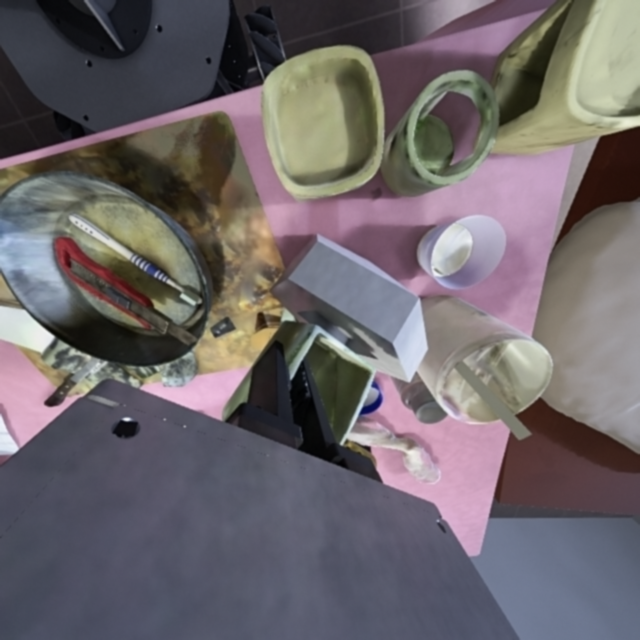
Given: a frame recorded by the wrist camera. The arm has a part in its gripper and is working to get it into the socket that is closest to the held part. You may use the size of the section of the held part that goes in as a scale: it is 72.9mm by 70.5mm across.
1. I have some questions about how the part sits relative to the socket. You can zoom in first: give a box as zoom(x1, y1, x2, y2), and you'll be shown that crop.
zoom(240, 220, 460, 440)
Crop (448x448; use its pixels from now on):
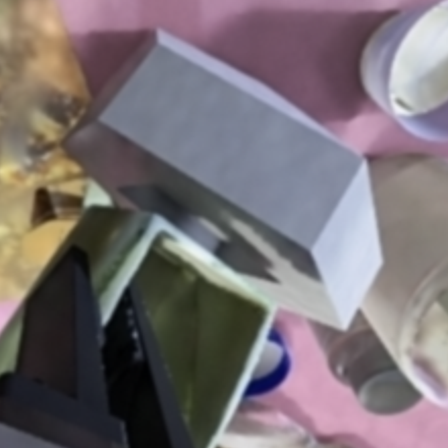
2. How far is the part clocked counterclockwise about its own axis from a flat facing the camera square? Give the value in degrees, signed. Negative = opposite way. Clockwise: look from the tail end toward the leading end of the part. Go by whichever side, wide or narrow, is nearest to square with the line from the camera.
-31
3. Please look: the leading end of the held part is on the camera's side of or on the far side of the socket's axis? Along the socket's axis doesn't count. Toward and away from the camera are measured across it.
Camera's side
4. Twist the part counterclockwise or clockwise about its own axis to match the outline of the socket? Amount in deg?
6° counterclockwise
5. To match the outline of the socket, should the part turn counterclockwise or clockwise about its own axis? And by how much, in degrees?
6° counterclockwise
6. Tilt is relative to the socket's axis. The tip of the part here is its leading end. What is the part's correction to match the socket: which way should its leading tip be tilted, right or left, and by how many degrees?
Right, 4 degrees
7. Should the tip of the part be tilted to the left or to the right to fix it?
The tip should be tilted to the right.
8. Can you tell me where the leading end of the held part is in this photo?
[178, 248]
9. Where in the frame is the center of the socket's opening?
[190, 232]
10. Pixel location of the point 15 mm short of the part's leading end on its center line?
[160, 279]
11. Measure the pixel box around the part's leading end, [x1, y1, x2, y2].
[88, 200, 283, 306]
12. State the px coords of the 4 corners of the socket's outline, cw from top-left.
[111, 186], [163, 183], [287, 287], [208, 264]
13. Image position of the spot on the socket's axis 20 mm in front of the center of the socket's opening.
[168, 265]
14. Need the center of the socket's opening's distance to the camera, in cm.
22.0 cm
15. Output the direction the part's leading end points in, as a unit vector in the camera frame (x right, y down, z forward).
[0.51, -0.83, 0.22]
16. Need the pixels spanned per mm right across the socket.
2.0
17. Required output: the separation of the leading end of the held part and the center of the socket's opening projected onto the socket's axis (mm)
15.3
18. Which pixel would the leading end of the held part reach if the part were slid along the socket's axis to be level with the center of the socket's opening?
[198, 220]
